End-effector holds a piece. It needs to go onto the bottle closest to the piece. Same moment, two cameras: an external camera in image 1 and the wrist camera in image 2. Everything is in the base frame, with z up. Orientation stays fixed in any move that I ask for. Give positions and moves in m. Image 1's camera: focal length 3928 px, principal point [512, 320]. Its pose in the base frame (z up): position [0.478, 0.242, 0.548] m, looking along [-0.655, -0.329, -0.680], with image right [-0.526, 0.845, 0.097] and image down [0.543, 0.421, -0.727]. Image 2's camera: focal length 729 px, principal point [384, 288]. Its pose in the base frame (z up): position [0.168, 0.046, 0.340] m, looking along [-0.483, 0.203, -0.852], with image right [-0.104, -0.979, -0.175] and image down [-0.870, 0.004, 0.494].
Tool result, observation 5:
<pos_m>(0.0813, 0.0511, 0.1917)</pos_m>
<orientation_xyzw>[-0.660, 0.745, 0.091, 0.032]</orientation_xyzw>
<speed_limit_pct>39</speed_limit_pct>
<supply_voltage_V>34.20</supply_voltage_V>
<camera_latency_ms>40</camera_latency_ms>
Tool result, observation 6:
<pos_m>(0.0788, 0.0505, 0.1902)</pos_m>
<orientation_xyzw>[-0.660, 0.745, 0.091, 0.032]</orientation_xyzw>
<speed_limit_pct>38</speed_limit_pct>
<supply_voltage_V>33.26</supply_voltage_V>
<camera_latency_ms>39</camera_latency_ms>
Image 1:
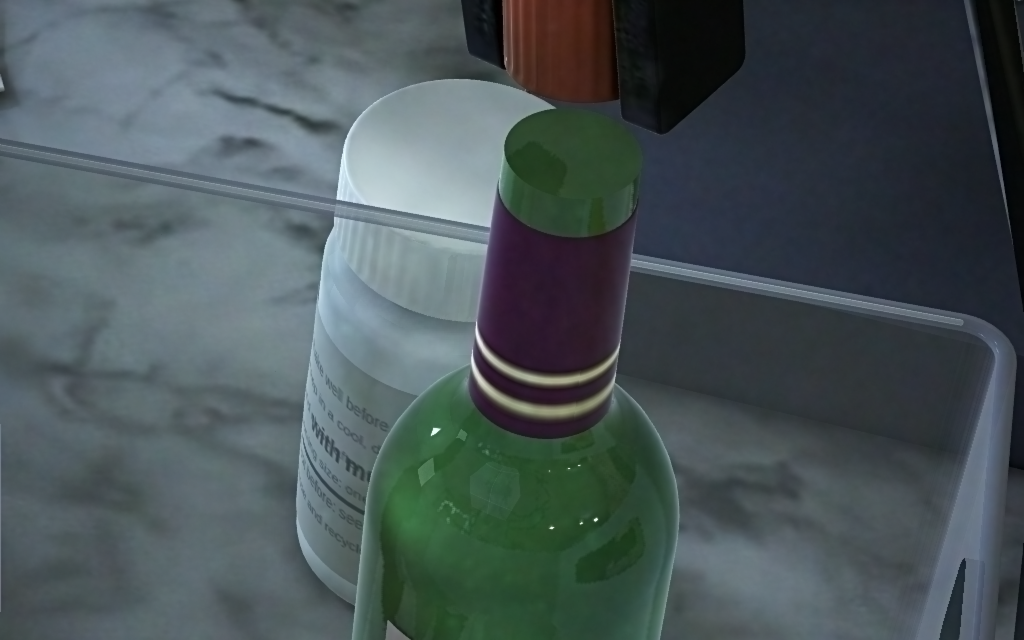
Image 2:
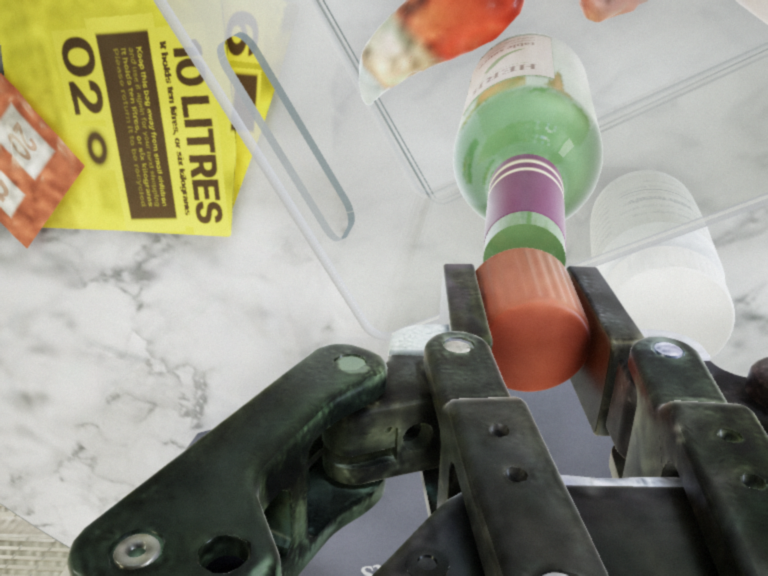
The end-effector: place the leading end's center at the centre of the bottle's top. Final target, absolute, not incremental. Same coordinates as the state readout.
(0.0770, 0.0495, 0.1707)

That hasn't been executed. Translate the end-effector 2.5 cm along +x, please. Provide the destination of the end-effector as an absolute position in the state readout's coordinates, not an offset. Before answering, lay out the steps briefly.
Now at (0.0788, 0.0505, 0.1902)
Move by (0.0250, 0.0000, 0.0000)
x: 0.0788 + 0.0250 = 0.1038
y: 0.0505 + 0.0000 = 0.0505
z: 0.1902 + 0.0000 = 0.1902
So: (0.1038, 0.0505, 0.1902)

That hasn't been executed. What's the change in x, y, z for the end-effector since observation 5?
(-0.0025, -0.0006, -0.0015)

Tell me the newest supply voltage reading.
33.26 V
